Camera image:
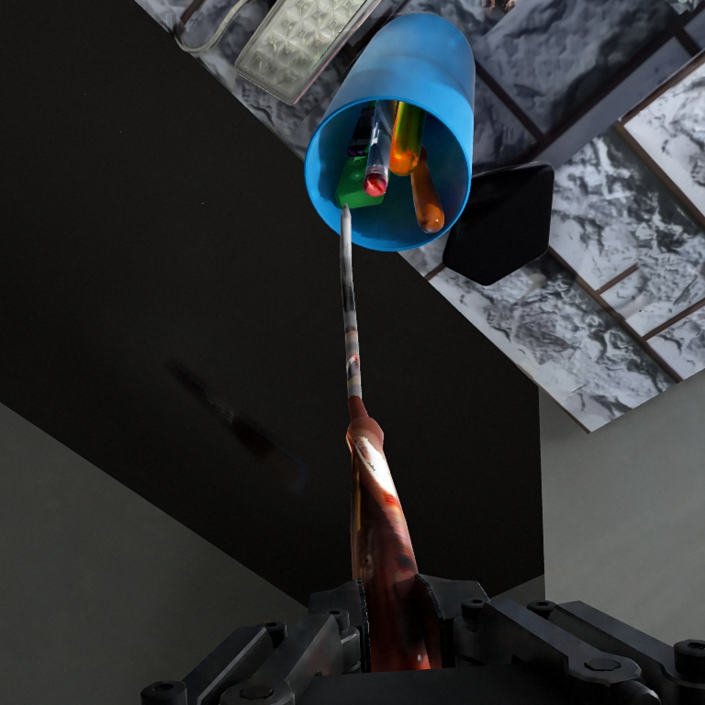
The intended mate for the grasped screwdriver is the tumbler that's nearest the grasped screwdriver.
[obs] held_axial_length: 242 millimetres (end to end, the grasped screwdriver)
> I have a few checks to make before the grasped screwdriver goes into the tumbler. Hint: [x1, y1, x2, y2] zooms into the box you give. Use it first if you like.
[170, 10, 550, 390]
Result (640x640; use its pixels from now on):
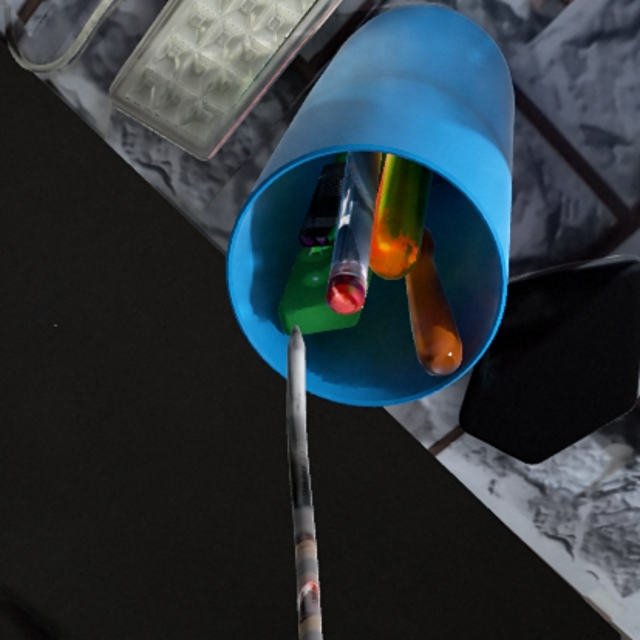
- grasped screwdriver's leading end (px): (295, 328)
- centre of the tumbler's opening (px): (363, 284)
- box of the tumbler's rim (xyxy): [232, 152, 499, 402]
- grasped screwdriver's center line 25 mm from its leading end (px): (301, 374)
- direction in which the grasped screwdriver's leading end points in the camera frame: [-0.08, -0.65, 0.75]
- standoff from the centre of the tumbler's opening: 18 mm
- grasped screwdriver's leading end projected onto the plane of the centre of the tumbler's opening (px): (305, 299)

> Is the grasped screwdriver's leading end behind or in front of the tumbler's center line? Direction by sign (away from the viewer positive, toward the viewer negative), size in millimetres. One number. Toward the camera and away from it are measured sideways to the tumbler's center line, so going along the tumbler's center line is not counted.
11

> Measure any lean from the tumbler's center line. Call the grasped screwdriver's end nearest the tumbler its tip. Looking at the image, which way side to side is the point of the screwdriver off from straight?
Left

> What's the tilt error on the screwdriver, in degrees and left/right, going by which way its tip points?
14° left
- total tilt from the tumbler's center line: 14°
